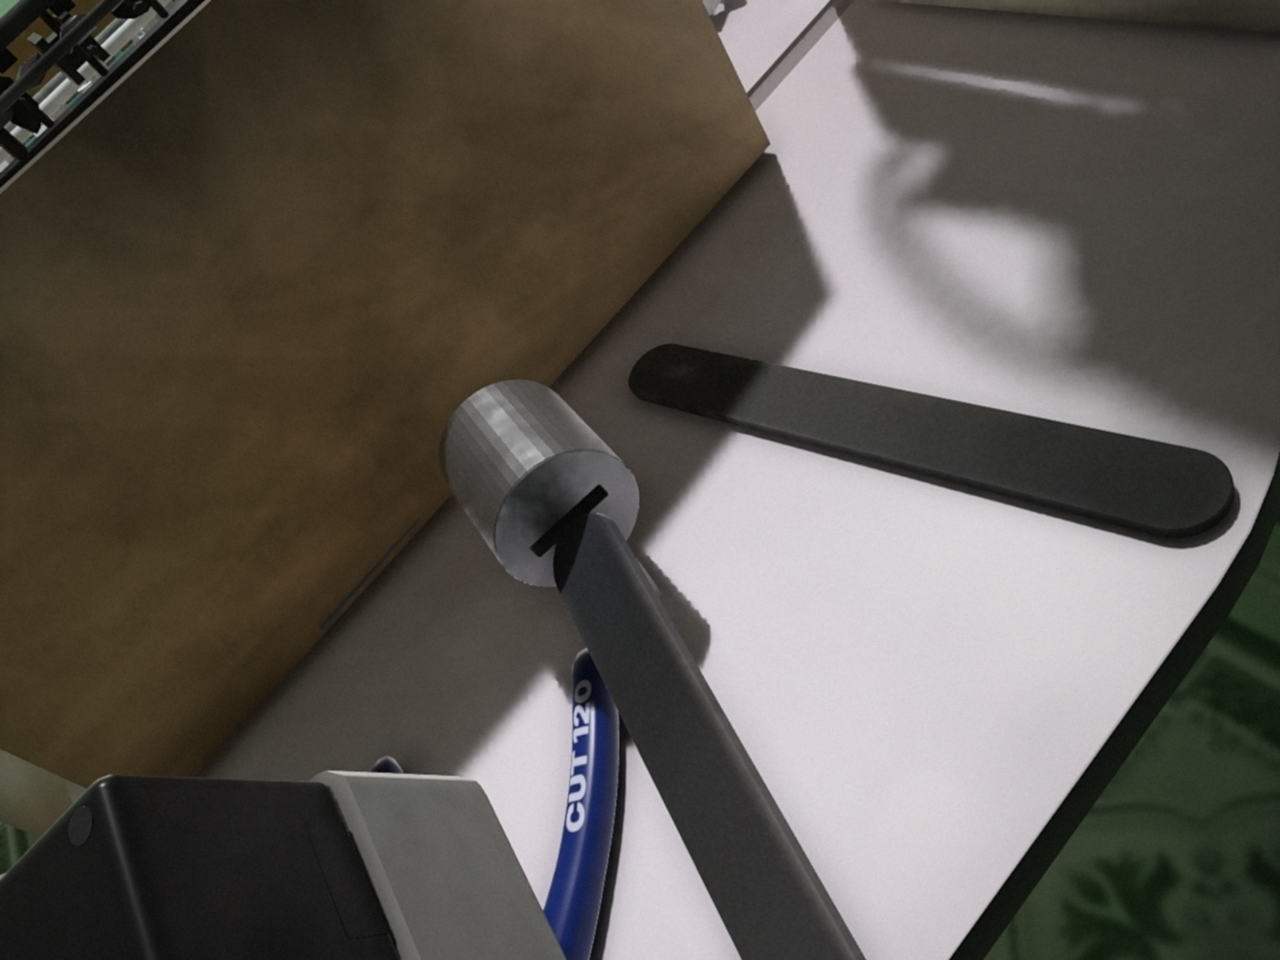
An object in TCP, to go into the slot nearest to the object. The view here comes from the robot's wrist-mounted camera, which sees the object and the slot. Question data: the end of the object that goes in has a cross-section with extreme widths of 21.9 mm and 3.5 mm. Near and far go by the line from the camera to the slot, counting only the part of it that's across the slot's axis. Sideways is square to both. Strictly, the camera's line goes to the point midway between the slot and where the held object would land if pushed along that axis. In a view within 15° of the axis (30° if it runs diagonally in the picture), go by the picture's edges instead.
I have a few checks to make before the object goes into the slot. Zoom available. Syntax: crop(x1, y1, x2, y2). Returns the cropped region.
crop(400, 470, 820, 890)
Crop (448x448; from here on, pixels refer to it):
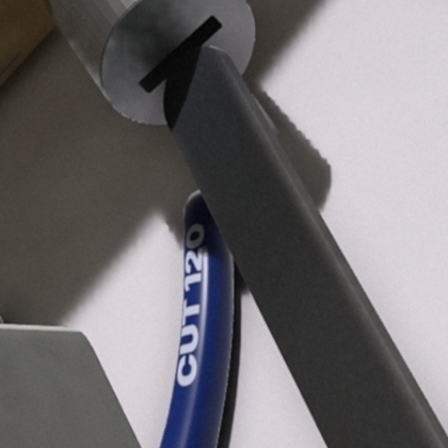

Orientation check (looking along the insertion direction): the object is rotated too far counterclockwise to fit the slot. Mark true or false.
True

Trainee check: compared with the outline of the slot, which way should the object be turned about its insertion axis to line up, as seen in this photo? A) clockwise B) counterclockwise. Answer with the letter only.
A

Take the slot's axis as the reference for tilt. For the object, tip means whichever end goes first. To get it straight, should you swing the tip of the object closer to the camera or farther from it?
farther

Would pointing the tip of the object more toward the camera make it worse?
Yes

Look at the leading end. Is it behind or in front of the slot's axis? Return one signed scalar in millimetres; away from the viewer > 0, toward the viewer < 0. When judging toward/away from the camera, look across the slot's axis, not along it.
1

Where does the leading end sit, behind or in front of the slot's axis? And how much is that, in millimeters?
1 mm behind

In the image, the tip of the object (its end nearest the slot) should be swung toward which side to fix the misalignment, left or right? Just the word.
left

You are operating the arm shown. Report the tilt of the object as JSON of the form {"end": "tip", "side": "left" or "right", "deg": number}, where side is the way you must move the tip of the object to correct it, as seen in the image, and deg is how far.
{"end": "tip", "side": "left", "deg": 9}

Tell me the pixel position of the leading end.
x=182, y=60

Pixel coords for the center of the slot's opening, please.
x=180, y=54

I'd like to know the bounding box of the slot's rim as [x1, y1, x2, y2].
[137, 14, 223, 94]

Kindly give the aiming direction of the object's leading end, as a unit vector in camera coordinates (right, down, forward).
[-0.41, -0.66, 0.63]

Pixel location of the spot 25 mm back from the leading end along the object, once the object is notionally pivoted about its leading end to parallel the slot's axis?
x=230, y=120

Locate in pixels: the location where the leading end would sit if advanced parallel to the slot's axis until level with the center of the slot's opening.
x=179, y=57
